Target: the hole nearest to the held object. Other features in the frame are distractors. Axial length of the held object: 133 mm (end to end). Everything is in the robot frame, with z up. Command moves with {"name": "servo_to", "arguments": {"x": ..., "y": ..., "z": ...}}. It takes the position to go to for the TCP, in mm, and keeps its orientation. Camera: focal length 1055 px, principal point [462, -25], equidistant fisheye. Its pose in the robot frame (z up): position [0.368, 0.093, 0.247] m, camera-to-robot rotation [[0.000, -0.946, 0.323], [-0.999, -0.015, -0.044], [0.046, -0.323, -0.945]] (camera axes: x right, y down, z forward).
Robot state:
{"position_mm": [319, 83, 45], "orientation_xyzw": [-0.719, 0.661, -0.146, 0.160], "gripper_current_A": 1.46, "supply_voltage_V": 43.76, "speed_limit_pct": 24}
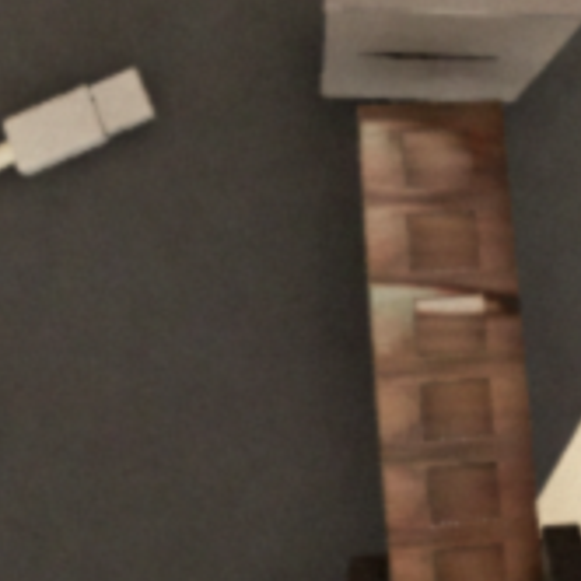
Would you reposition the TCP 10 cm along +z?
{"name": "servo_to", "arguments": {"x": 319, "y": 83, "z": 145}}
